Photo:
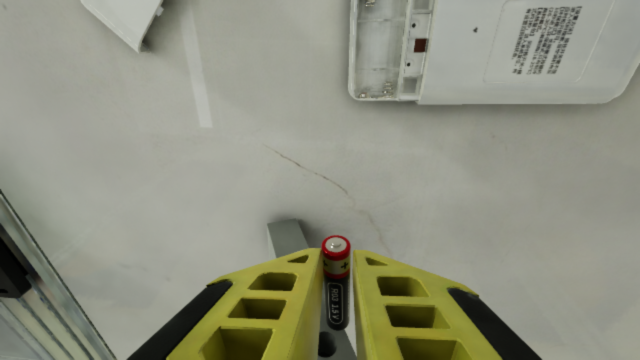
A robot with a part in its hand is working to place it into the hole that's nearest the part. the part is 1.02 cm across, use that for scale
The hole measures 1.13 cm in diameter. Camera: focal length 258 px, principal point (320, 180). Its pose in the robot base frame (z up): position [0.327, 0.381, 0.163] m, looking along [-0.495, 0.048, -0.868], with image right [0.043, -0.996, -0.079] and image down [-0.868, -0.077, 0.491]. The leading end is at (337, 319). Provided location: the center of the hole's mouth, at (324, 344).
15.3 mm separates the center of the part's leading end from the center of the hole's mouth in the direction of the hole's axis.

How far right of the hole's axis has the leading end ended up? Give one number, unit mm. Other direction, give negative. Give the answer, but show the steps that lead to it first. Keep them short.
Leading end at (337, 319), hole at (324, 344)
Gap along the axis ≈ 15.3 mm
Pushed straight in, it lands at (335, 339)
Its miss has a component of 9.7 px right
Scale that way ≈ 2.22 px/mm
Offset = 9.7 / 2.22 = 4.4 mm
So: 4.4

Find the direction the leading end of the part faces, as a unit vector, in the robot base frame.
[-1.00, -0.09, -0.01]

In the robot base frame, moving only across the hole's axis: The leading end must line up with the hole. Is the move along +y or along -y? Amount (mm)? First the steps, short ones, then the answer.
Move right ≈ -4.4 mm, along [0.00, -1.00, 0.07]
Move farther from the camera ≈ -2.6 mm, along [0.00, -0.07, -1.00]
y: -4.4 × -1.0 + -2.6 × -0.07 = 4.6 mm
So: +y, 4.6 mm

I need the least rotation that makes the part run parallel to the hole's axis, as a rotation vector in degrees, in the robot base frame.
[0, 0, -5]

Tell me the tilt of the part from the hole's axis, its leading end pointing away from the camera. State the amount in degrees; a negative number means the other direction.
1

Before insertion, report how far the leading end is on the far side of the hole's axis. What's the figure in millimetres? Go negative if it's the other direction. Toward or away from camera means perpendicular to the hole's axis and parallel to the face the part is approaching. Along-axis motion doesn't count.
2.6

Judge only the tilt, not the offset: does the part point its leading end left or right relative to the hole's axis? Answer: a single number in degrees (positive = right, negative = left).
5

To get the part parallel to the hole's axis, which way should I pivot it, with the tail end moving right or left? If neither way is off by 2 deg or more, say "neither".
Right

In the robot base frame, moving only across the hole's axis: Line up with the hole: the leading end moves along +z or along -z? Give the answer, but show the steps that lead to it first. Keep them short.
Move right ≈ -4.4 mm, along [0.00, -1.00, 0.07]
Move farther from the camera ≈ -2.6 mm, along [0.00, -0.07, -1.00]
z: -4.4 × 0.07 + -2.6 × -1.0 = 2.3 mm
So: +z
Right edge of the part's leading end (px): (349, 321)
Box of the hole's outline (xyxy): [312, 331, 337, 357]
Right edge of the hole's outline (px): (337, 346)
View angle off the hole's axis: 28 deg
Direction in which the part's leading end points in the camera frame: [0.05, 0.87, 0.50]
